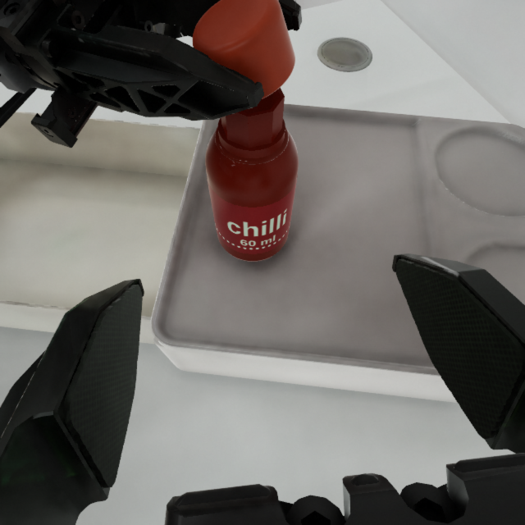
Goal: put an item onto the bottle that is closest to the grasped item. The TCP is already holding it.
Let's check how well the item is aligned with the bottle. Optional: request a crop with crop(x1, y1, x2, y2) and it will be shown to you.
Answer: crop(170, 20, 320, 170)
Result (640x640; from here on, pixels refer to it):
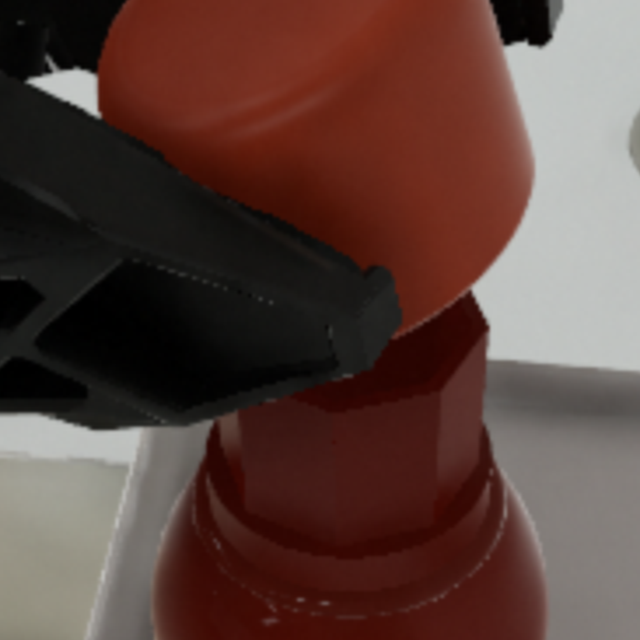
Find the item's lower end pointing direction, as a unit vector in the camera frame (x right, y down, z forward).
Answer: [0.34, 0.41, 0.85]
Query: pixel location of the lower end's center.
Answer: (362, 226)
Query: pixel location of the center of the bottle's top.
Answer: (349, 316)
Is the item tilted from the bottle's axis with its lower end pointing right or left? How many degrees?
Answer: 21° right
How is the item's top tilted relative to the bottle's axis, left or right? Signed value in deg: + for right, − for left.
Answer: -21
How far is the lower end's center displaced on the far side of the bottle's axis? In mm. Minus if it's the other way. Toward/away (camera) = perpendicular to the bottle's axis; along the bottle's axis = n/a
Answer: 1.4
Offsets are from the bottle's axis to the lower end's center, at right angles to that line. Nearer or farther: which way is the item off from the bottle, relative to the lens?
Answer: Farther
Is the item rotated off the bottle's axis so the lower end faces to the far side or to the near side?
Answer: far side
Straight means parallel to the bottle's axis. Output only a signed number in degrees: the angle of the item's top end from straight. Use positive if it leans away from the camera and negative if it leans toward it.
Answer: -2
